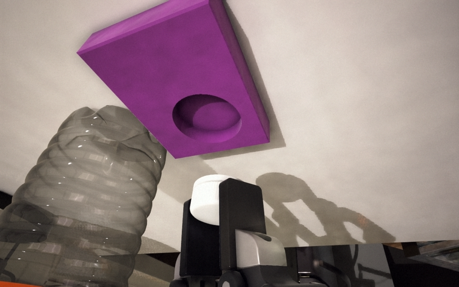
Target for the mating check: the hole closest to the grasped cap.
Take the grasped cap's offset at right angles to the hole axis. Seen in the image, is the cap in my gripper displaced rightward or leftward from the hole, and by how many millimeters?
Rightward, 13.3 mm
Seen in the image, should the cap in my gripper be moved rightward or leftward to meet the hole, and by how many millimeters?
Leftward, 13.3 mm
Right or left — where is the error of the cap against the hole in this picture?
Right
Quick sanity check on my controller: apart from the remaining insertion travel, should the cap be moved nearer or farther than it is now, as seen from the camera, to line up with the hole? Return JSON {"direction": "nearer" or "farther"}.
{"direction": "nearer"}
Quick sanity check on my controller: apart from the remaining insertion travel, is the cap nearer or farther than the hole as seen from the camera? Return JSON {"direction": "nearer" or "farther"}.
{"direction": "farther"}
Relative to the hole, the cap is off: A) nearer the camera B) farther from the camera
B
